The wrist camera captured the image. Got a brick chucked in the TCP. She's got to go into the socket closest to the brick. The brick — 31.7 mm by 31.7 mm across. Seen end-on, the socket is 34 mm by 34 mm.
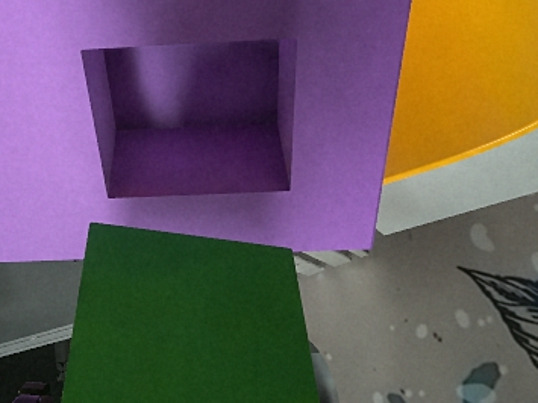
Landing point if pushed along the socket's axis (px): (175, 212)
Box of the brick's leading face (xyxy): [71, 221, 292, 362]

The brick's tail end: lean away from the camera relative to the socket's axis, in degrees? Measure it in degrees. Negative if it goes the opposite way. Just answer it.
-1.3
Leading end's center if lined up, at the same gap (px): (195, 208)
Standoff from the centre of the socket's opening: 18.2 mm

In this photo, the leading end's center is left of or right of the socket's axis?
Left

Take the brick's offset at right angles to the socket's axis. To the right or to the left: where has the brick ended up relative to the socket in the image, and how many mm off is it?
To the left, 3.4 mm

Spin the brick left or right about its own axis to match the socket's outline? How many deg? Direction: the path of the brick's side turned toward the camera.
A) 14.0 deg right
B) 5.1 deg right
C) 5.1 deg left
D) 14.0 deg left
D

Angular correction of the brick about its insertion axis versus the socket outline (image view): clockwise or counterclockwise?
counterclockwise
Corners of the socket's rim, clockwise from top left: (80, 49), (297, 38), (290, 191), (107, 198)
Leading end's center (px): (174, 298)

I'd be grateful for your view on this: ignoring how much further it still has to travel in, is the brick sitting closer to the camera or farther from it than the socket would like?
farther

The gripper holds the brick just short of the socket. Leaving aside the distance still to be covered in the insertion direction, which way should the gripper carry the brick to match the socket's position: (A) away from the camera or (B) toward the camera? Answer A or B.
B
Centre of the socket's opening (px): (193, 125)
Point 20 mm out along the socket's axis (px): (195, 218)
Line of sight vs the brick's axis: 54.6 deg
